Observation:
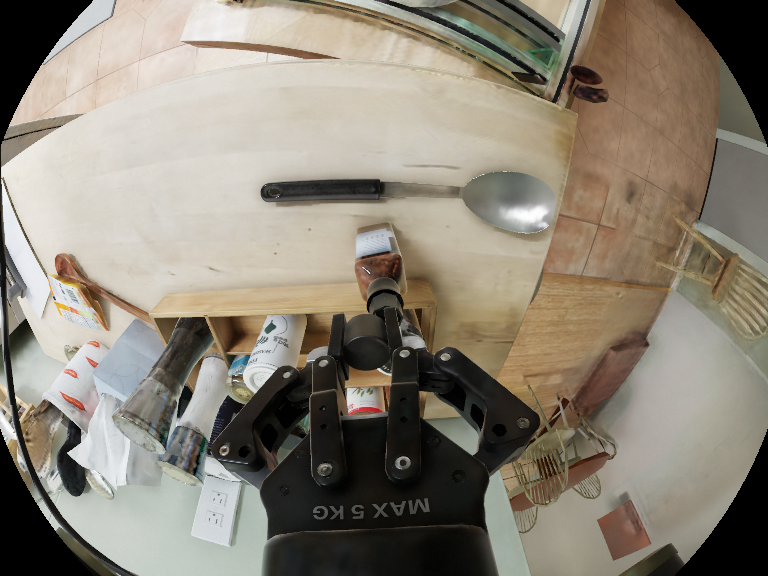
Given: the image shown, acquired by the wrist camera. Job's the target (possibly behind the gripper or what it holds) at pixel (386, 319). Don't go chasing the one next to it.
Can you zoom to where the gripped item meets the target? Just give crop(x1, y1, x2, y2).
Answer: crop(290, 230, 440, 380)
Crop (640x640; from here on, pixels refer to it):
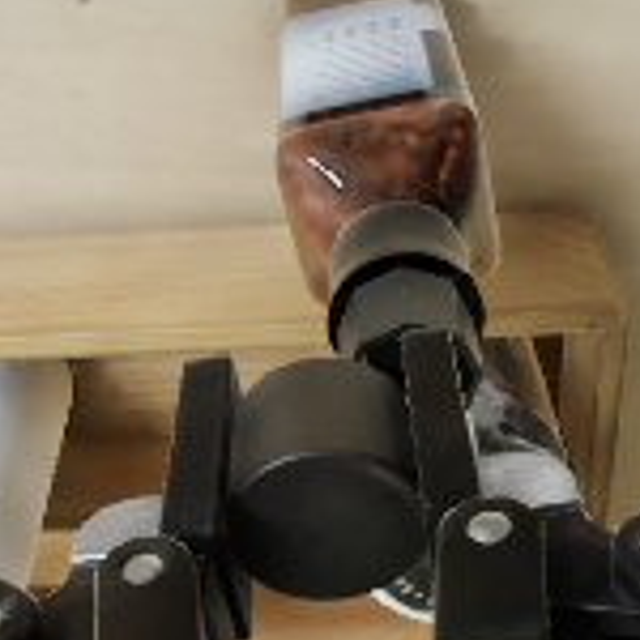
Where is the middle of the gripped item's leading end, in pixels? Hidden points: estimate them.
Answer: (324, 432)
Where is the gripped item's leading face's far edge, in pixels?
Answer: (332, 501)
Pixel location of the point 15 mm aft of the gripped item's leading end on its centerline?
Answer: (328, 504)
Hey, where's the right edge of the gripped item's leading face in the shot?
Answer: (417, 424)
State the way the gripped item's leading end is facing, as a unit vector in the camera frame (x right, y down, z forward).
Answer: [-0.08, -0.50, 0.86]
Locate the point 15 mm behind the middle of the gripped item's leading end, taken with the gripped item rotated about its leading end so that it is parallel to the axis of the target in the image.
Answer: (327, 504)
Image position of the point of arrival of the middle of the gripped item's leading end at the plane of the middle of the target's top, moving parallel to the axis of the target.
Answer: (323, 373)
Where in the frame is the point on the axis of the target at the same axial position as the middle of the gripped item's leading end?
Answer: (421, 440)
